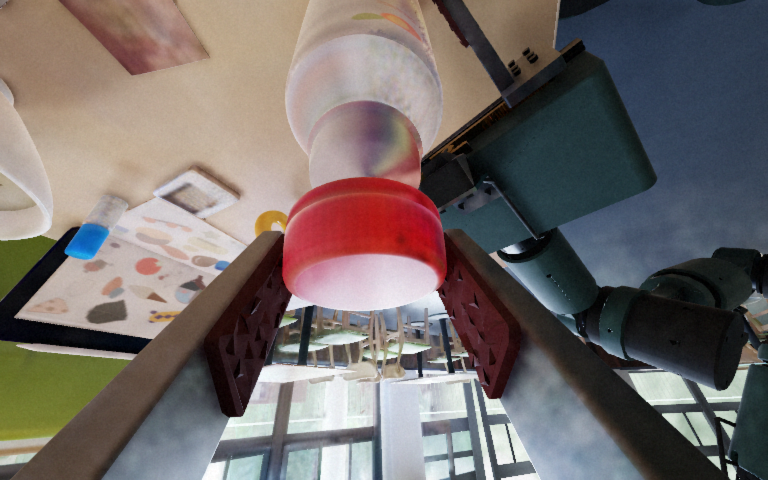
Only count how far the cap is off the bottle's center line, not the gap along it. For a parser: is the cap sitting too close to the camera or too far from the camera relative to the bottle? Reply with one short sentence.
It is too close to the camera.
